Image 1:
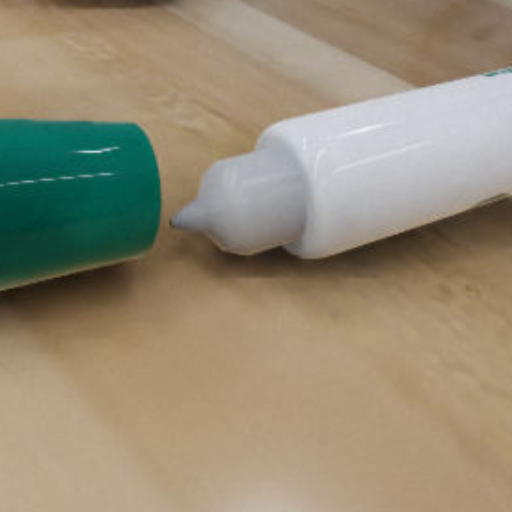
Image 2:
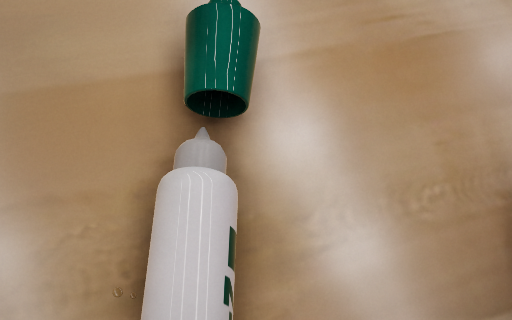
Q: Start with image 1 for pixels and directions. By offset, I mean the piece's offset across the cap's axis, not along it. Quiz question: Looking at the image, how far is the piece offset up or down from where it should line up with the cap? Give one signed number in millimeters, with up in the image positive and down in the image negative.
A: -4.6 mm

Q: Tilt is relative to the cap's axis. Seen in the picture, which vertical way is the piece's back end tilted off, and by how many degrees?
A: Up, 7.5°

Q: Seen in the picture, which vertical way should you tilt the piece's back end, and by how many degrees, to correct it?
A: Down, 7.5°

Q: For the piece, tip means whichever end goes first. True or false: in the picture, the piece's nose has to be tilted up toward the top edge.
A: True

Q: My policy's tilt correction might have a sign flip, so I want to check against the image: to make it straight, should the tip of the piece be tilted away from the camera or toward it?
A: The tip should be tilted toward the camera.
